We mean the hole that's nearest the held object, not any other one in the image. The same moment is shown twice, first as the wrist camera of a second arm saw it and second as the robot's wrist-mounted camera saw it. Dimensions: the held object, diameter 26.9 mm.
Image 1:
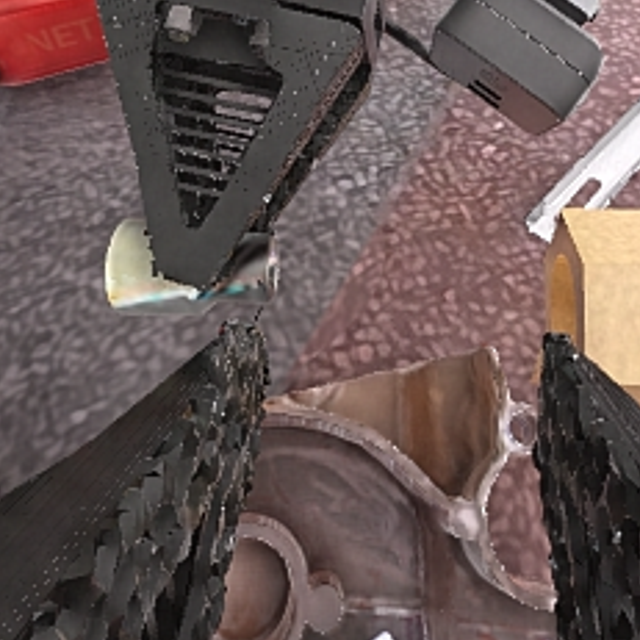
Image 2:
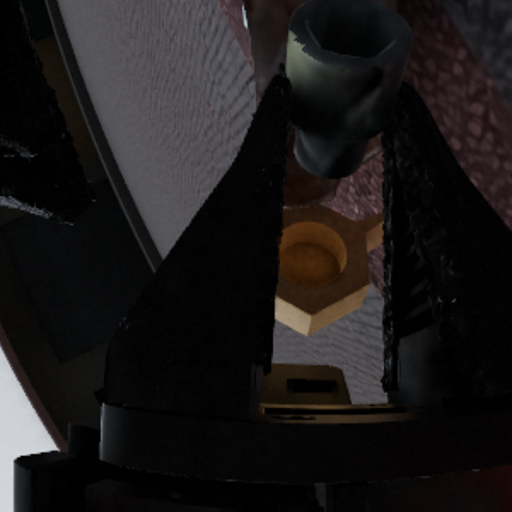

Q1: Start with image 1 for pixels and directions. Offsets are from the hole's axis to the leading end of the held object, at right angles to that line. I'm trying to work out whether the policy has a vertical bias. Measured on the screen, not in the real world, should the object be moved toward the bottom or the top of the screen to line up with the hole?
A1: Bottom
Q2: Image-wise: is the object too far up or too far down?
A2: Too far up
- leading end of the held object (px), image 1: (272, 267)
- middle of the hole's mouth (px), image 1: (562, 310)
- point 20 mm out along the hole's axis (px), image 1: (490, 308)
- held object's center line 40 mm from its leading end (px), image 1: (134, 265)
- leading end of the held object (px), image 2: (329, 151)
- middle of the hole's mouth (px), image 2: (309, 253)
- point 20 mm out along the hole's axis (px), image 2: (313, 230)
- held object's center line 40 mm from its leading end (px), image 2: (350, 36)
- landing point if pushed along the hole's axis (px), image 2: (308, 274)
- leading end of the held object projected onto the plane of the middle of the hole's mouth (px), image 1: (562, 275)
